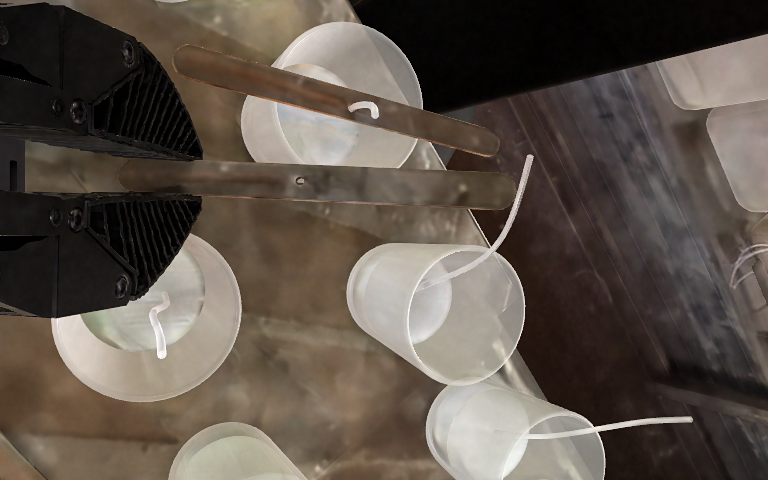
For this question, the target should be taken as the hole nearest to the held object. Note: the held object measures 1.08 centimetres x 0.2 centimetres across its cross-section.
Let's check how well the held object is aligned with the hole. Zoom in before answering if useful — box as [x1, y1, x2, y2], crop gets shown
[0, 10, 320, 330]
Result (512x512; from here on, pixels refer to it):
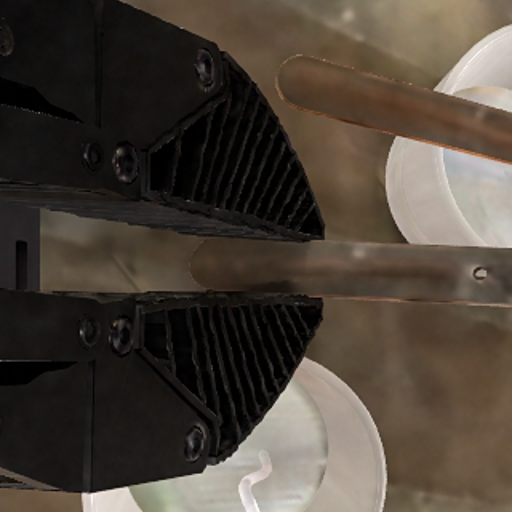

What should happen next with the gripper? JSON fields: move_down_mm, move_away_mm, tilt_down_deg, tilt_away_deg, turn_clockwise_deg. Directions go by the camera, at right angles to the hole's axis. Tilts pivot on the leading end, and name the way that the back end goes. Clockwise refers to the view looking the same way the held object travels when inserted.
{"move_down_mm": 2.5, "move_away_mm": -0.4, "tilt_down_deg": -1, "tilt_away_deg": 1, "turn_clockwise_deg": -11}

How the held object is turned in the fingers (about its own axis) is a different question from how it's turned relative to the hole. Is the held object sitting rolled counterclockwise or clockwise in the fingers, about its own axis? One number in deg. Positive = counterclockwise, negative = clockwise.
-11
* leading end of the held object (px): (191, 263)
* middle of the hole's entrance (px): (21, 271)
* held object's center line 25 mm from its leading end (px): (316, 268)
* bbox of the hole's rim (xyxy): [15, 239, 27, 302]
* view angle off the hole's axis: 53 degrees
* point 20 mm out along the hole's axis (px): (118, 274)
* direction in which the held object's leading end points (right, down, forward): [-0.99, -0.05, 0.11]

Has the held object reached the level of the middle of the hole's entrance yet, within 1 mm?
no
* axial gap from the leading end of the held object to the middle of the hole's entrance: 34 mm
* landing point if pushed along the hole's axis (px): (22, 258)
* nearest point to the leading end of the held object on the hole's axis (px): (190, 276)
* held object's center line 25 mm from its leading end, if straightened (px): (317, 266)
